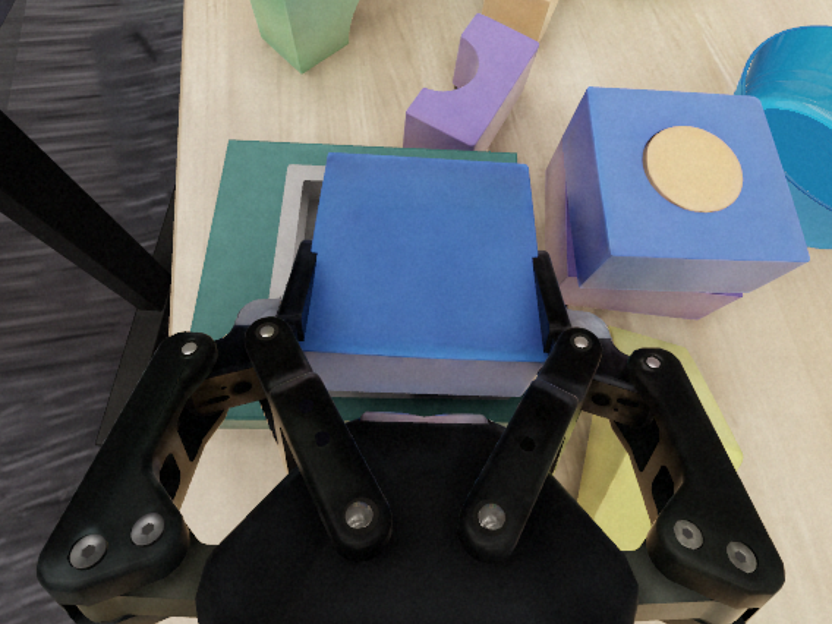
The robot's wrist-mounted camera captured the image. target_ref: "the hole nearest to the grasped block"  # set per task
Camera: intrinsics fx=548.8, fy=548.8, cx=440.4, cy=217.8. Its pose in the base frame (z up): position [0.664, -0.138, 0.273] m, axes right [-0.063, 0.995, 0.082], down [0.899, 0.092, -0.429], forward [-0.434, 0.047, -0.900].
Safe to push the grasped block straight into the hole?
No. Swing the grasped block's upper end 10 deg to the near side, pivoting on its lower end. Move the grasped block 11.9 mm left and 10.9 mm to the far side. Then slide it straight in.
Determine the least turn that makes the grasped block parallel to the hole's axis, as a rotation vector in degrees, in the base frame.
[-1, 10, 0]
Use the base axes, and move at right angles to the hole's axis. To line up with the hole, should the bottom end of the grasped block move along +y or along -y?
-y
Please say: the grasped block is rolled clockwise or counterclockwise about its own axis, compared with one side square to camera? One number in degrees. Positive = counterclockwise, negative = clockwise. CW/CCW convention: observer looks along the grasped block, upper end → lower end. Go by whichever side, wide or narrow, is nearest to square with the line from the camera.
4
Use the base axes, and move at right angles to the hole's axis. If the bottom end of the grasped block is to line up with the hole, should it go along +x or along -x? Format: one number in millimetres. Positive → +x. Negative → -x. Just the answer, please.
-10.8
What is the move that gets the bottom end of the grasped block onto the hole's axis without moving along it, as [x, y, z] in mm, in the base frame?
[-10.8, -12.0, 0.0]
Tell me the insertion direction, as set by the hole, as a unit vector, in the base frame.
[0.00, 0.00, -1.00]
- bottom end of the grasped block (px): (421, 295)
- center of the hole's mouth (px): (392, 272)
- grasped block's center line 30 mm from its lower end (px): (425, 255)
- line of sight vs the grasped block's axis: 27 deg
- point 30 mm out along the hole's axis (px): (393, 243)
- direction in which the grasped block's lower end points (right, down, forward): [-0.08, 0.57, 0.82]
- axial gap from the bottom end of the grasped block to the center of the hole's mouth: 6.6 mm
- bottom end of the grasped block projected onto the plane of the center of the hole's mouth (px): (420, 300)
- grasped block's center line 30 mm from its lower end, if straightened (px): (425, 268)
